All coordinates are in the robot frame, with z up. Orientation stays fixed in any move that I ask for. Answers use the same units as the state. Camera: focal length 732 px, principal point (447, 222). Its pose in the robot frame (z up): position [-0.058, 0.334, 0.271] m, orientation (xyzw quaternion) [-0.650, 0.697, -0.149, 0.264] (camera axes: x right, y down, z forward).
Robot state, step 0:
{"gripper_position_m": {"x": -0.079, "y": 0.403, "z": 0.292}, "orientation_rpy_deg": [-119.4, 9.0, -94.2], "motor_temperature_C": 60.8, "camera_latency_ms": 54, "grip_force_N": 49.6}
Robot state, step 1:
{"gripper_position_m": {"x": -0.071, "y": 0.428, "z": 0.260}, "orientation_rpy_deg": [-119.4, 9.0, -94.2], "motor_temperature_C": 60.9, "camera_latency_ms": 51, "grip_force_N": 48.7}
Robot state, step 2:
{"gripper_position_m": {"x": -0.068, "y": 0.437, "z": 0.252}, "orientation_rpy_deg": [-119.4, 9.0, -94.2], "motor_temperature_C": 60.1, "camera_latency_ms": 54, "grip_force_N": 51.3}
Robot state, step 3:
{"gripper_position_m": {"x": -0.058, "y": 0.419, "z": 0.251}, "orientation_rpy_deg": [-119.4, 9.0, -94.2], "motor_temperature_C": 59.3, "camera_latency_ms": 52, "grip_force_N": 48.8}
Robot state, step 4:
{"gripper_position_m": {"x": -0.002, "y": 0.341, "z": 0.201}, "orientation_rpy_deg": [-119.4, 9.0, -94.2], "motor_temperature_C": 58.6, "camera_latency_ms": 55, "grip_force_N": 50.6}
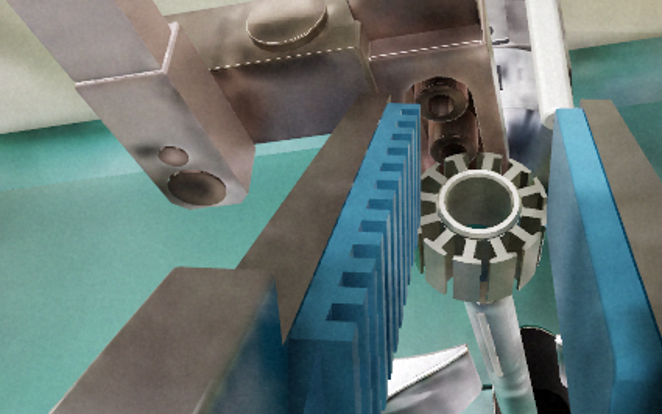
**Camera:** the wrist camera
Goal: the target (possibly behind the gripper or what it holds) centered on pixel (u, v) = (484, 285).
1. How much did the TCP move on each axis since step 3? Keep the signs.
{"x": 0.056, "y": -0.078, "z": -0.050}

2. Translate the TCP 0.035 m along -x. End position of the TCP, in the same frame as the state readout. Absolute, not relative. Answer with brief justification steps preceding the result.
Now at {"x": -0.002, "y": 0.341, "z": 0.201}
Move by {"x": -0.035, "y": 0.000, "z": 0.000}
x: -0.002 - 0.035 = -0.037
y: 0.341 + 0.000 = 0.341
z: 0.201 + 0.000 = 0.201
Final answer: {"x": -0.037, "y": 0.341, "z": 0.201}
